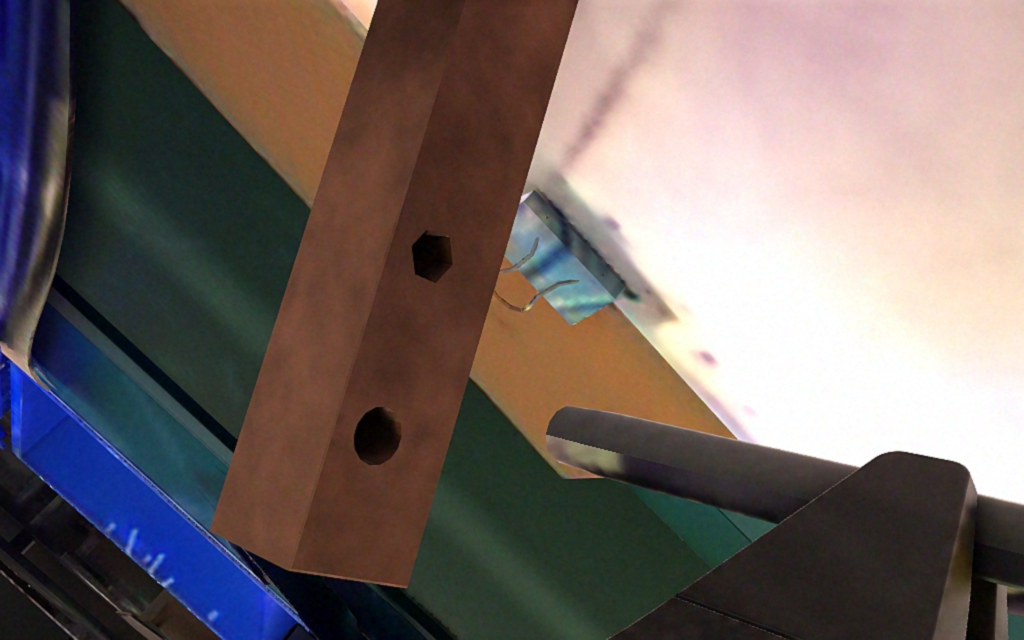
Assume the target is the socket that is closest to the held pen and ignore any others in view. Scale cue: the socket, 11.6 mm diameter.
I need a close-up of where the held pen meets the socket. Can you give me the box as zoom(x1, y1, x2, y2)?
zoom(280, 120, 800, 640)
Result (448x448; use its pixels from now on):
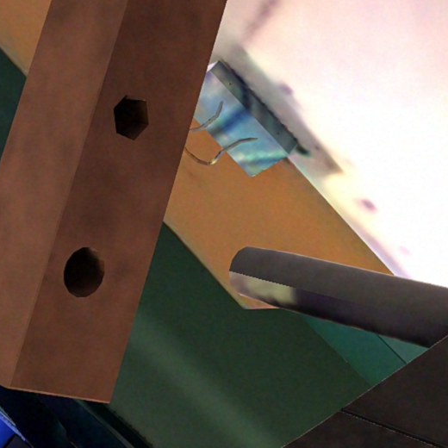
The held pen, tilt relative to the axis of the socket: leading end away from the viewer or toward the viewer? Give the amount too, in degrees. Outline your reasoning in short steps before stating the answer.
Leading end at (243, 269)
30 mm back along its center line: (364, 299)
If it were straight, that would be at (372, 301)
The difference has a component of 7.9 px toward the viewer
At about 3.37 px/mm, that's 7.9 / 3.37 = 2.3 mm
Its tail end leans asin(2.3 / 30) = 4° that way, so its leading end points away from the viewer
So: away, 4°
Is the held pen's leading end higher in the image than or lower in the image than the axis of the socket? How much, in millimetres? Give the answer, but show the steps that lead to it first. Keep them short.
Leading end at (243, 269), socket at (84, 272)
Gap along the axis ≈ 43.5 mm
Pushed straight in, it lands at (103, 235)
Its miss has a component of 40.7 px toward the top of the picture
Scale that way ≈ 4.48 px/mm
Offset = 40.7 / 4.48 = 9.1 mm
So: higher, 9.1 mm
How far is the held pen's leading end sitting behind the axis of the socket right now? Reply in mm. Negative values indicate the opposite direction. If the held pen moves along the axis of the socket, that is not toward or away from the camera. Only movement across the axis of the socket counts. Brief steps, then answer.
Leading end at (243, 269), socket at (84, 272)
Gap along the axis ≈ 43.5 mm
Pushed straight in, it lands at (103, 235)
Its miss has a component of 8.0 px away from the viewer
Scale that way ≈ 3.46 px/mm
Offset = 8.0 / 3.46 = 2.3 mm
So: +2.3
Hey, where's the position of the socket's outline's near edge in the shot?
(64, 267)
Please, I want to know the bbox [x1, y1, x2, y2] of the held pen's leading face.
[224, 245, 260, 294]
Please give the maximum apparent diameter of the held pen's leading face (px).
49 px
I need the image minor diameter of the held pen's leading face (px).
35 px
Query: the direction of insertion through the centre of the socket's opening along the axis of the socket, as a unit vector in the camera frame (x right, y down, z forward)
[-0.69, -0.10, 0.71]
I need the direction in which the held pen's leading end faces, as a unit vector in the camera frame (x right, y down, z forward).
[-0.64, -0.08, 0.76]
